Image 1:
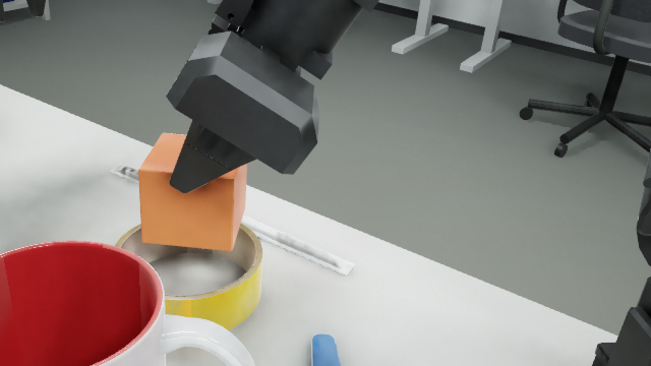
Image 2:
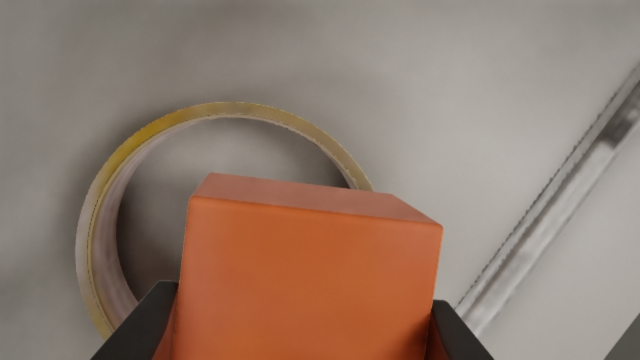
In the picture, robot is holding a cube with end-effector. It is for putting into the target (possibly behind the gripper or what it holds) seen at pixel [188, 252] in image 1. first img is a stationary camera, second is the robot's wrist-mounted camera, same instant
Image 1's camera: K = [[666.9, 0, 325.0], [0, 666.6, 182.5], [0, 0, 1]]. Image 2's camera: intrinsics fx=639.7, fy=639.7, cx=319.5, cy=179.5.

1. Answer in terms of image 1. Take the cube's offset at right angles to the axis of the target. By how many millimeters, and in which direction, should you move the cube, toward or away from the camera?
15 mm toward the camera

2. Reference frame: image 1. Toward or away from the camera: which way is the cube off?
Away from the camera

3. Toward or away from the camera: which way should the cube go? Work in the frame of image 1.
Toward the camera

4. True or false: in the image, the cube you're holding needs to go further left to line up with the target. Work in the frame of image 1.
True
